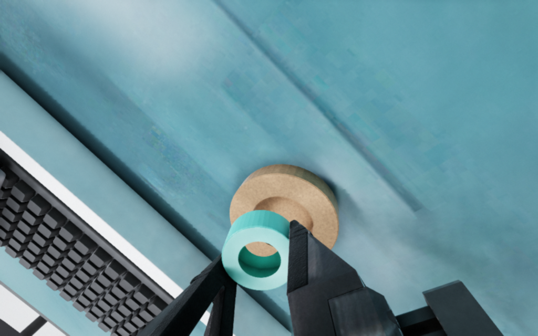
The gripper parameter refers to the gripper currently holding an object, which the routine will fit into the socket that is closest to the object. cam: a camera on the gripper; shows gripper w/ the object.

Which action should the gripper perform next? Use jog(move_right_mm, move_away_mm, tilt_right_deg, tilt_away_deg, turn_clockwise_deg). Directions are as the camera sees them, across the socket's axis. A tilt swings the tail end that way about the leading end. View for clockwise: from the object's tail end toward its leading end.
jog(8.1, 6.1, -8, 8, 0)
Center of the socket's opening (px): (281, 224)
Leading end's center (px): (262, 240)
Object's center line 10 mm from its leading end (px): (261, 250)
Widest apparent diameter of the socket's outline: 64 px
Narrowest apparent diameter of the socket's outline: 51 px
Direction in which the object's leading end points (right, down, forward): [0.07, -0.32, 0.95]
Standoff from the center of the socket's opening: 30.1 mm
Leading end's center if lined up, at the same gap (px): (272, 252)
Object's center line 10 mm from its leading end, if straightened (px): (258, 251)
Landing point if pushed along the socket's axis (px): (273, 213)
